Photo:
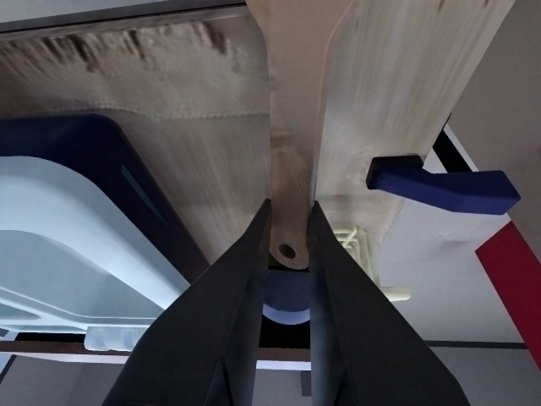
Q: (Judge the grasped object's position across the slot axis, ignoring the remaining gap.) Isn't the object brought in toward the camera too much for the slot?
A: Yes
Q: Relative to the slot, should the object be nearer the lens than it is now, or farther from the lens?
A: Farther
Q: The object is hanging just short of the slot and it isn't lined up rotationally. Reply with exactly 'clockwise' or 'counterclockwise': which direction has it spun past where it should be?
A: clockwise
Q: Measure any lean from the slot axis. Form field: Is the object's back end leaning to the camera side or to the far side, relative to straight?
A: The back end leans 12° to the far side.
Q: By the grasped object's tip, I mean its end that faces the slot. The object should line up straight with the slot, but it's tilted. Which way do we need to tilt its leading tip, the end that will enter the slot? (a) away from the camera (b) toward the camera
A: a
